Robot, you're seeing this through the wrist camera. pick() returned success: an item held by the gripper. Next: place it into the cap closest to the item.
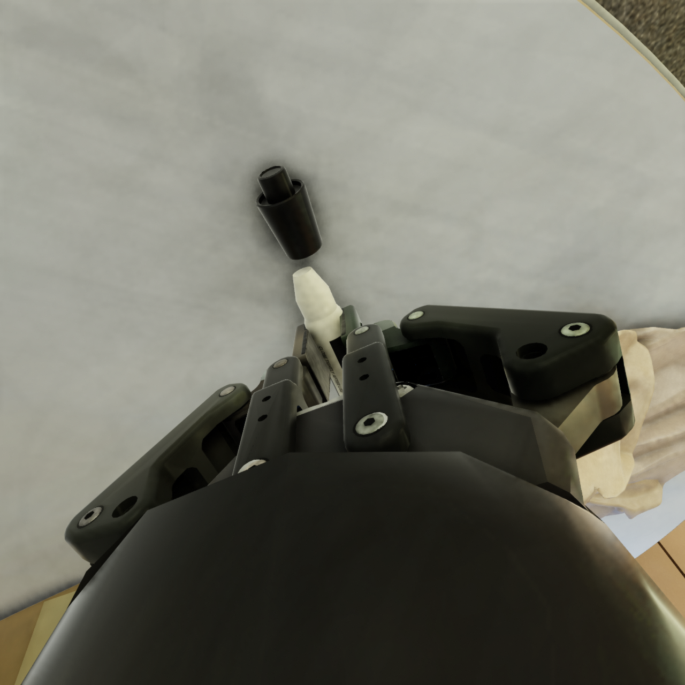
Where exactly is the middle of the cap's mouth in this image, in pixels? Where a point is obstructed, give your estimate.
x=304, y=247
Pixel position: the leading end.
x=302, y=271
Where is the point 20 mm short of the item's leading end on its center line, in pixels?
x=321, y=314
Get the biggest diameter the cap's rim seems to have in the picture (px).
37
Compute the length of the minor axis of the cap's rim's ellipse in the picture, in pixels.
17
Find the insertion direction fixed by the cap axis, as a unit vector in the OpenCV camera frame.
[-0.31, -0.67, -0.67]
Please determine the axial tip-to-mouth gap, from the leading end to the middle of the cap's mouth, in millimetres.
6.4
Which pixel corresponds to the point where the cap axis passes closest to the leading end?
x=310, y=260
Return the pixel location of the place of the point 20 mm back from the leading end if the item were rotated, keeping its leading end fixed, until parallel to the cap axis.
x=319, y=309
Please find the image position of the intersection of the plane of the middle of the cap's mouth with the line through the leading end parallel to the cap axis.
x=295, y=258
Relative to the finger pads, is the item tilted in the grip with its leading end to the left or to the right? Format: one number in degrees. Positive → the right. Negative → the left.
+1
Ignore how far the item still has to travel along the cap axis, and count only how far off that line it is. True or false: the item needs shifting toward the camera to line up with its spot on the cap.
False
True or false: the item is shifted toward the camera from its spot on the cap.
True
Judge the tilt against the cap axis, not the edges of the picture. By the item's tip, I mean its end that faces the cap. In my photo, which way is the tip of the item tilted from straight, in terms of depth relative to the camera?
Away from the camera
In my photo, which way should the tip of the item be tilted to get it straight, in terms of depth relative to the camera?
Toward the camera
